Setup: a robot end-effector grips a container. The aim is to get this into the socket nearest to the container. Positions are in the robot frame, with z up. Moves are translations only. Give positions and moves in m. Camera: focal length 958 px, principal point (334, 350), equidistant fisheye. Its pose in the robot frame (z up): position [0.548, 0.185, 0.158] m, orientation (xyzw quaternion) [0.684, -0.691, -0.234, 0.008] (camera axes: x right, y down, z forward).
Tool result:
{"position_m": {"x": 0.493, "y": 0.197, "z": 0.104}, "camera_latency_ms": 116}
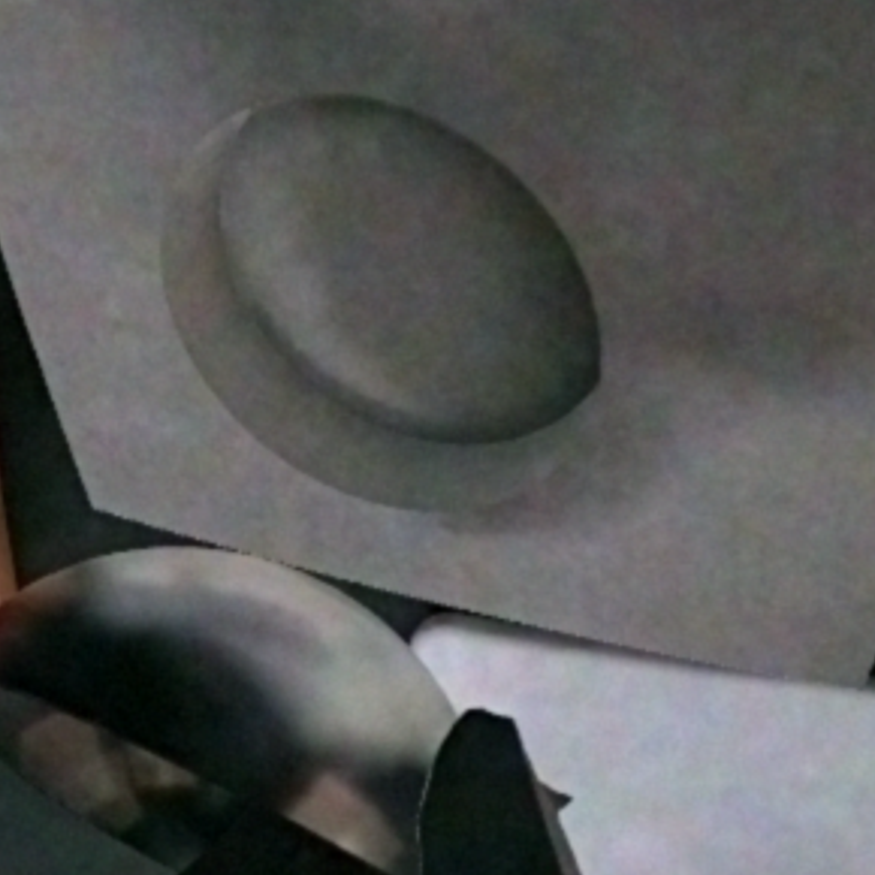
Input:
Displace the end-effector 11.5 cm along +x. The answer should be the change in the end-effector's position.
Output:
{"x": 0.115, "y": 0.000, "z": 0.000}
